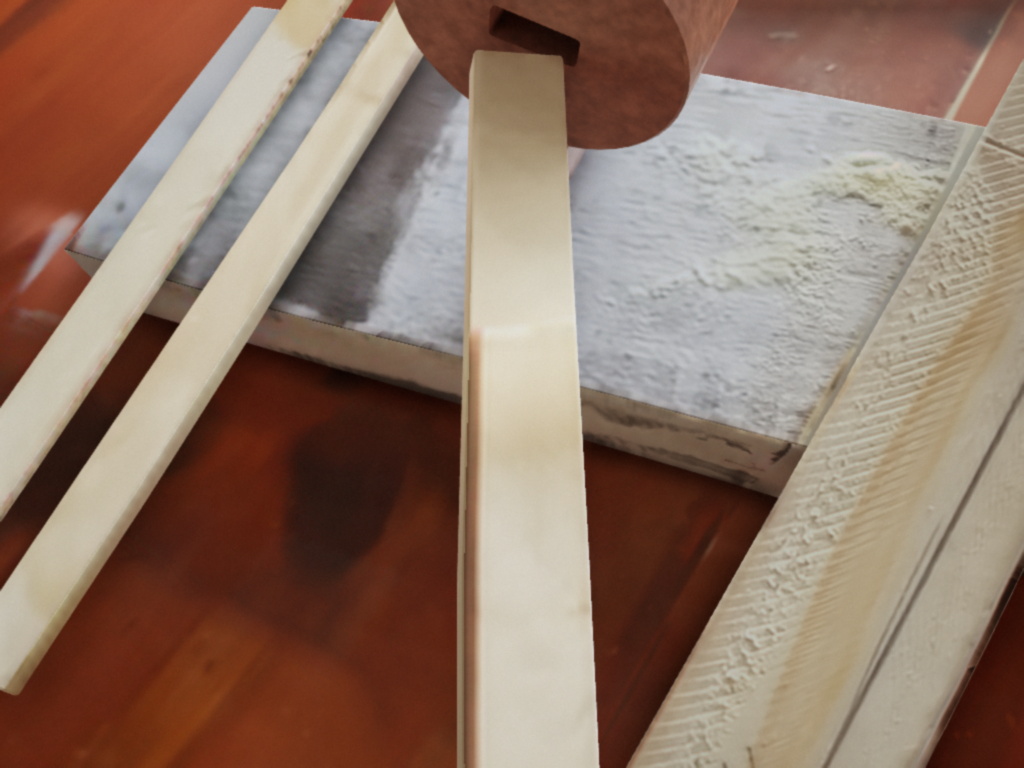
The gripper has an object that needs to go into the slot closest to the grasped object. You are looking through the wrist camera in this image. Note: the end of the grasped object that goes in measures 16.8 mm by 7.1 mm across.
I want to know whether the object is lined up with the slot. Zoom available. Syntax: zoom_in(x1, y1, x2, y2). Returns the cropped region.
zoom_in(310, 0, 670, 360)
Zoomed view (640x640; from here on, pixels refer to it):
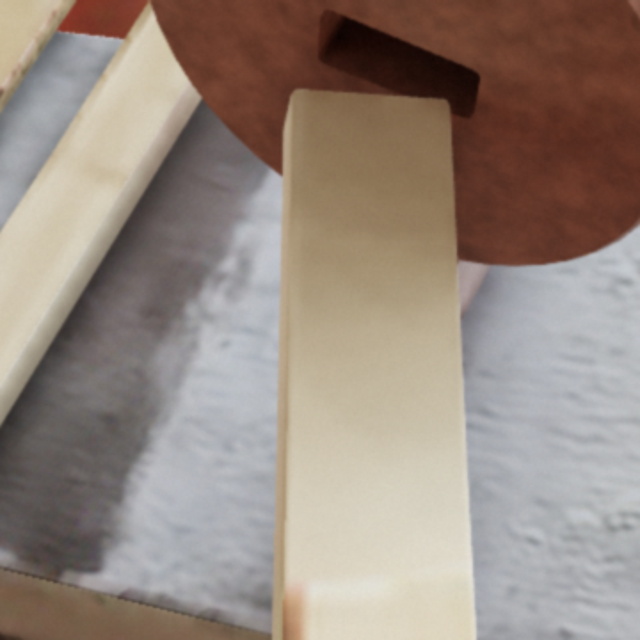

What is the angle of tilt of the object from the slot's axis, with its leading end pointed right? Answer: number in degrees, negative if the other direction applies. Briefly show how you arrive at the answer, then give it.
Leading end at (366,110)
50 mm back along its center line: (374,532)
If it were straight, that would be at (134,497)
The difference has a component of 219.4 px right
At about 10.86 px/mm, that's 219.4 / 10.86 = 20.2 mm
Its tail end leans asin(20.2 / 50) = 24° that way, so its leading end points left
Final answer: -24

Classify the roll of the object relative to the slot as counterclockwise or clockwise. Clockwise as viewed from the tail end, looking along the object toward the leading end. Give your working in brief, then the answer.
Across its leading end, its midline runs from (286,102) to (444,118)
Matched to the slot, that would run from (286,107) to (446,112)
So it's rolled about 6° clockwise
Final answer: clockwise

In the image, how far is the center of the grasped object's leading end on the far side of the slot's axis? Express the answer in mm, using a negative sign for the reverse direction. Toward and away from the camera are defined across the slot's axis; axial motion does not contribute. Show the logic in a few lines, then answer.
Leading end at (366,110), slot at (397,66)
Gap along the axis ≈ 6.7 mm
Pushed straight in, it lands at (394,63)
Its miss has a component of 1.5 px towards the camera
Scale that way ≈ 5.95 px/mm
Offset = 1.5 / 5.95 = 0.3 mm
Final answer: -0.3

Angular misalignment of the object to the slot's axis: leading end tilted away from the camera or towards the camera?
away

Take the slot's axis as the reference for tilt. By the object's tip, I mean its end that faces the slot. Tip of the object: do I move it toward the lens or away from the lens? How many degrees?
Toward the lens, 12°

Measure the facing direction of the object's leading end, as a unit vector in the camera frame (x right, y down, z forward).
[-0.01, -0.90, 0.44]
